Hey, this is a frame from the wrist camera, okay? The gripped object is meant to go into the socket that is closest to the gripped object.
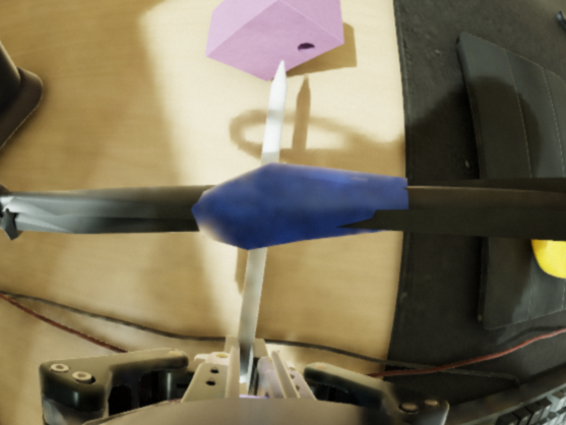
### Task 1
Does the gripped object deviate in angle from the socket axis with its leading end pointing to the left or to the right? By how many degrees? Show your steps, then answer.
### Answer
Leading end at [282, 60]
50 mm back along its center line: [272, 141]
If it were straight, that would be at [279, 142]
The difference has a component of 7.6 px to the left
At about 1.95 px/mm, that's 7.6 / 1.95 = 3.9 mm
Its rear end leans asin(3.9 / 50) = 4° that way, so its leading end points to the right
Answer: Right, 4°
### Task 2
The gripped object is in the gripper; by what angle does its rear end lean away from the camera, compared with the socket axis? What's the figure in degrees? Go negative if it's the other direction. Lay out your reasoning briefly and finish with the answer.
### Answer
Leading end at [282, 60]
50 mm back along its center line: [272, 141]
If it were straight, that would be at [279, 142]
The difference has a component of 0.4 px further from the camera
At about 0.63 px/mm, that's 0.4 / 0.63 = 0.6 mm
Its rear end leans asin(0.6 / 50) = 1° that way, so its leading end points nearer to the camera
Answer: 1
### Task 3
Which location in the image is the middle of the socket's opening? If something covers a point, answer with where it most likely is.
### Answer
[306, 48]
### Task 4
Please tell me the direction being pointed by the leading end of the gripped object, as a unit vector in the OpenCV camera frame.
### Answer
[0.13, -0.99, 0.03]
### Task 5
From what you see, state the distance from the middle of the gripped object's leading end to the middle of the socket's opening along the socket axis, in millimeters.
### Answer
10.2 mm
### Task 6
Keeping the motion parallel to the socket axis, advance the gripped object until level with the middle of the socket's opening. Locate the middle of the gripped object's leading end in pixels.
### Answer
[283, 47]
